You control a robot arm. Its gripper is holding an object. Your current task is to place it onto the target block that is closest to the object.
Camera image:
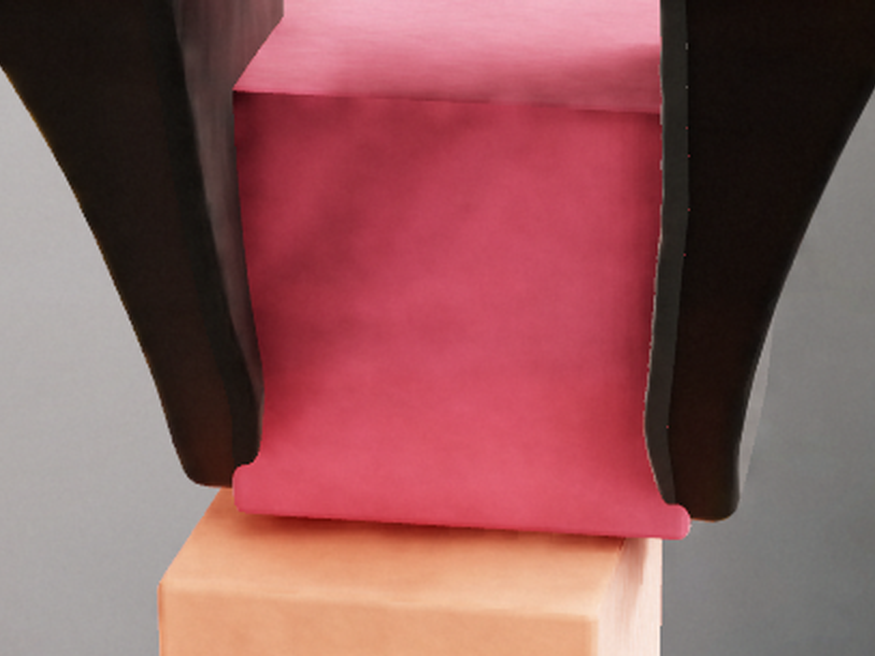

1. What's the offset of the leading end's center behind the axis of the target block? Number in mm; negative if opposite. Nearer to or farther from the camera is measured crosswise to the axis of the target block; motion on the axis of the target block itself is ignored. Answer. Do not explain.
11.0
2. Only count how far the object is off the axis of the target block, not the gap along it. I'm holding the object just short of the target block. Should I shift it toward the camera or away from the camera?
I should shift it toward the camera.
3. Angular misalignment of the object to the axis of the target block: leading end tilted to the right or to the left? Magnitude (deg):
Left, 1°
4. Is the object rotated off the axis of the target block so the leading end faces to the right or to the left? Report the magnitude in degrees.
Left, 1°
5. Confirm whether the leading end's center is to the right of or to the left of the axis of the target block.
Right
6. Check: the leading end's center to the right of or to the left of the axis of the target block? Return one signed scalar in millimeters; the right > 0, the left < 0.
5.4
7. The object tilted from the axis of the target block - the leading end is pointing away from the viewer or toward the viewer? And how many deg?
Away, 1°
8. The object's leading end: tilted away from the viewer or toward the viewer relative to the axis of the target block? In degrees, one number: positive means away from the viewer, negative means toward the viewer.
1
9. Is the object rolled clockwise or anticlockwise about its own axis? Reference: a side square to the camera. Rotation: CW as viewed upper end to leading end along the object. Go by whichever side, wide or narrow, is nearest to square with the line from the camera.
Clockwise
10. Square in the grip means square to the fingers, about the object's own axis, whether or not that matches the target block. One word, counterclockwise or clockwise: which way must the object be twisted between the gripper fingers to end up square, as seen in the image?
clockwise
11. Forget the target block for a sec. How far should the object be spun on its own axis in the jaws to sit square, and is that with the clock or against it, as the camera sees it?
2 degrees with the clock
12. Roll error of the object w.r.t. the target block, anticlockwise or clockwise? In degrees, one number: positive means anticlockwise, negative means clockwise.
3
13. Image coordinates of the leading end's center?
(483, 446)
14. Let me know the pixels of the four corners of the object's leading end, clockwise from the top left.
(299, 358), (722, 380), (688, 545), (228, 516)
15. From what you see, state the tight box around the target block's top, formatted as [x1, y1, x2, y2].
[150, 422, 667, 615]
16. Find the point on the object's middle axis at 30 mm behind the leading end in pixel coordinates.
(491, 94)
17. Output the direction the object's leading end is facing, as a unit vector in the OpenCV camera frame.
[0.04, 0.88, 0.46]
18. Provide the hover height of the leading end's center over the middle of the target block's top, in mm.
1.4 mm
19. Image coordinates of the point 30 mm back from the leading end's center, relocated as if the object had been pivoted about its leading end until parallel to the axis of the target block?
(485, 91)
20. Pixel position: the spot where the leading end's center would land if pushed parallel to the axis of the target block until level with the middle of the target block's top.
(483, 462)
